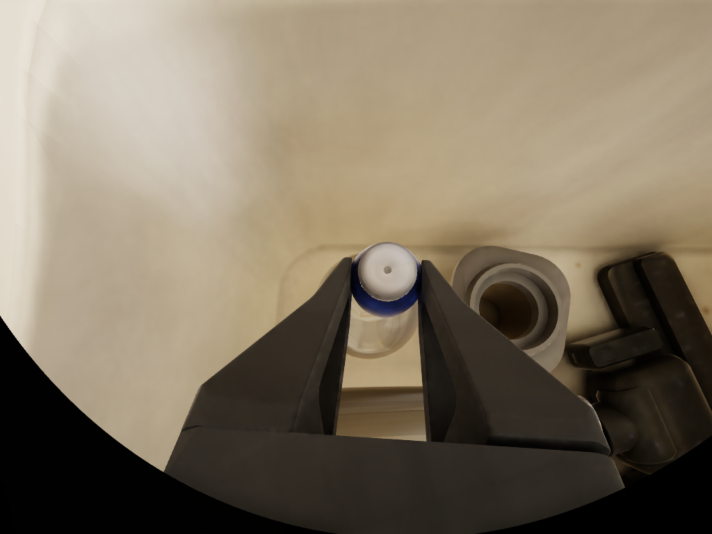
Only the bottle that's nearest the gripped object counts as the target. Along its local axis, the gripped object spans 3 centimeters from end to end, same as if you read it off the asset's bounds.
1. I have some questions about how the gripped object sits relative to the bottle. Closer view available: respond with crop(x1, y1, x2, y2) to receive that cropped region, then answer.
crop(290, 220, 450, 380)
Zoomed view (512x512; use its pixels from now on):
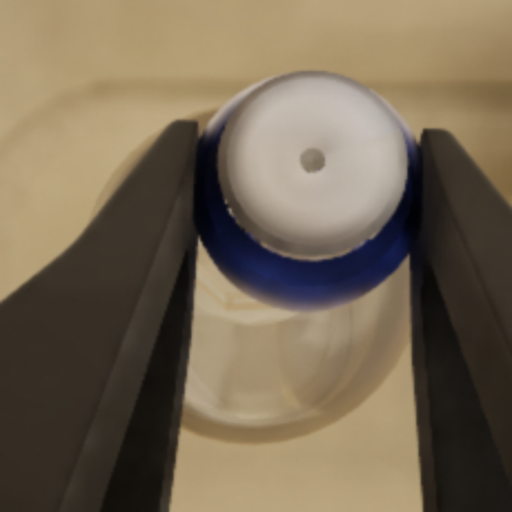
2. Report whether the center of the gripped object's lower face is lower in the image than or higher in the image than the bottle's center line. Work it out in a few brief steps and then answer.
Bottom at (304, 203), bottle at (254, 222)
Gap along the axis ≈ 5.1 mm
Pushed straight on, it lands at (302, 210)
Its miss has a component of 12.6 px up in the image
Scale that way ≈ 7.85 px/mm
Offset = 12.6 / 7.85 = 1.6 mm
Answer: higher
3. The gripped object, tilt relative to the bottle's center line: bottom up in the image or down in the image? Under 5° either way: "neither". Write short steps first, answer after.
Bottom at (304, 203)
30 mm back along its center line: (312, 160)
If it were straight, that would be at (320, 151)
The difference has a component of 9.2 px down in the image
At about 10.14 px/mm, that's 9.2 / 10.14 = 0.9 mm
Its back end leans asin(0.9 / 30) = 2° that way, so its bottom points up in the image
Answer: neither
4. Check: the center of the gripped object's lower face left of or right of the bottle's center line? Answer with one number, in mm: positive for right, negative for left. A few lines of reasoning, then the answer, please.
Bottom at (304, 203), bottle at (254, 222)
Gap along the axis ≈ 5.1 mm
Pushed straight on, it lands at (302, 210)
Its miss has a component of 48.3 px right
Scale that way ≈ 7.97 px/mm
Offset = 48.3 / 7.97 = 6.1 mm
Answer: 6.1
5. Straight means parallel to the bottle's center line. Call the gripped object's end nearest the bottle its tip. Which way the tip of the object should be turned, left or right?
It should be turned to the left.
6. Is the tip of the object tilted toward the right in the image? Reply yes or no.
yes
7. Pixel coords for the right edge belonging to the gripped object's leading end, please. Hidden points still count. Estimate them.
(413, 202)
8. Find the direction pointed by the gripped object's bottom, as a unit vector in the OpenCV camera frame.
[0.05, 0.18, 0.98]
